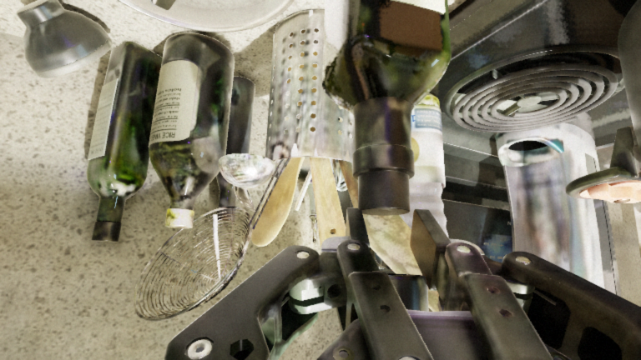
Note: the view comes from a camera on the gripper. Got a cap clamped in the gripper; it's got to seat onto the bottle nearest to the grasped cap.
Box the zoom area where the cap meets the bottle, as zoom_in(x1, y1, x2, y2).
zoom_in(310, 190, 430, 310)
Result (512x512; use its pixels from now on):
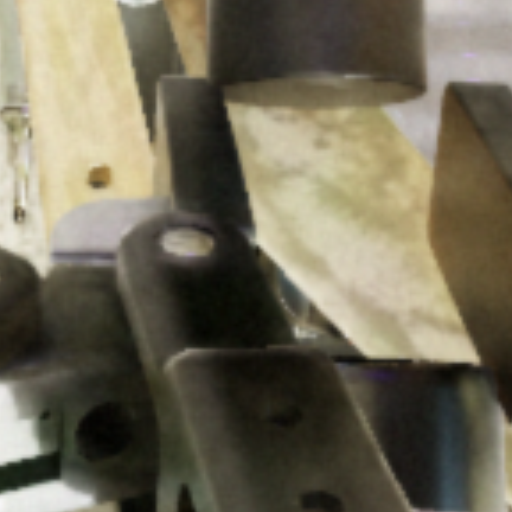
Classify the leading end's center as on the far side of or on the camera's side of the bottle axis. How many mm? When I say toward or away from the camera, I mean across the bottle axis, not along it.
Unclear from this view: somewhere between 9 mm to the camera's side and 2 mm to the far side. A closer look or another angle would help.
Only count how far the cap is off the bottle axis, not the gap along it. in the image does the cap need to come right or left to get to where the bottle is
left
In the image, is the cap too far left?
No
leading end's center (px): (350, 359)
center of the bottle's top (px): (316, 94)
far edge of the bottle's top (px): (317, 110)
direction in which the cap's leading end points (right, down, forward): [0.03, -0.97, 0.24]
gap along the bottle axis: 29 mm
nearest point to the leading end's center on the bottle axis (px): (320, 357)
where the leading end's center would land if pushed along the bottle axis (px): (344, 88)
